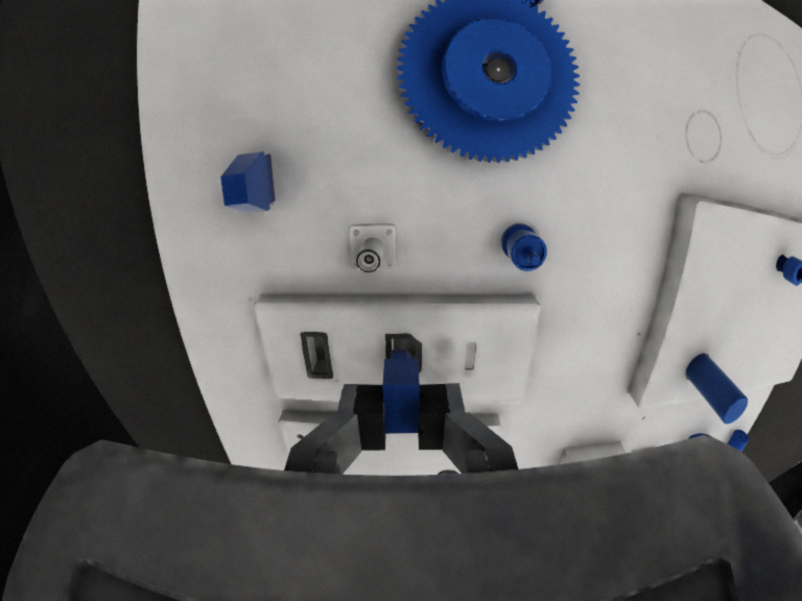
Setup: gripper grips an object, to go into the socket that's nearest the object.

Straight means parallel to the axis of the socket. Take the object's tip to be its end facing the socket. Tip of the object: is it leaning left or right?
Left.
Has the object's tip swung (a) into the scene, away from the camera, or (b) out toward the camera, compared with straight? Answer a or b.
a
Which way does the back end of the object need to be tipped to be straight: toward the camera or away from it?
The back end needs to be tipped away from the camera.
